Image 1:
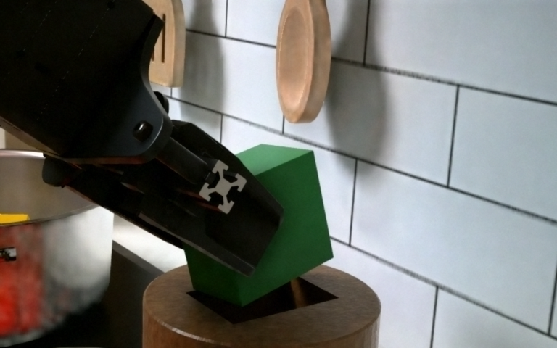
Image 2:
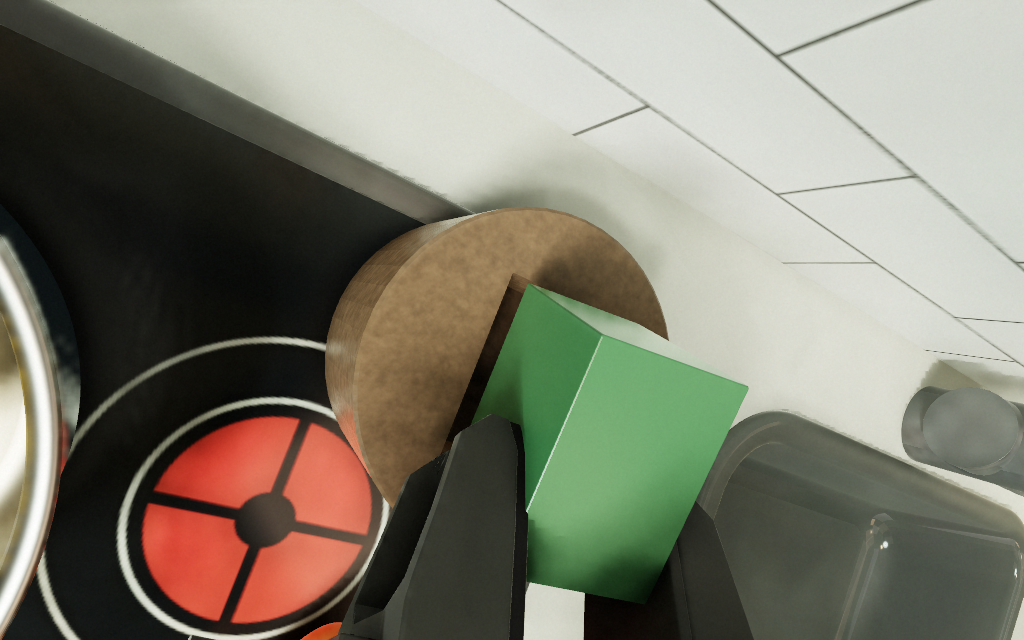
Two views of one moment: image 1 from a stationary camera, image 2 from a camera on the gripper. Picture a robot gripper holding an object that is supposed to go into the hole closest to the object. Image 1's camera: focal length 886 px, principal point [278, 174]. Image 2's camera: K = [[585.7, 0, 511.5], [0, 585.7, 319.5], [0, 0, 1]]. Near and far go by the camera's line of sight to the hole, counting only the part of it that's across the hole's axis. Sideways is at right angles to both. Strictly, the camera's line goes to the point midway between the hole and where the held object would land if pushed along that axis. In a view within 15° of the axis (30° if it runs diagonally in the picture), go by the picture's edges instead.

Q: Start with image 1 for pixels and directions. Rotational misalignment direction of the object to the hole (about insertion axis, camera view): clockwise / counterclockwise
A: counterclockwise
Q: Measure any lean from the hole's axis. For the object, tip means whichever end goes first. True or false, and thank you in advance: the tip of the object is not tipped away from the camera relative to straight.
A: False
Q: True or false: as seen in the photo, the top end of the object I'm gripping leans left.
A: True
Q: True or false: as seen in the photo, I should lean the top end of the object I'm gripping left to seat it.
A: False
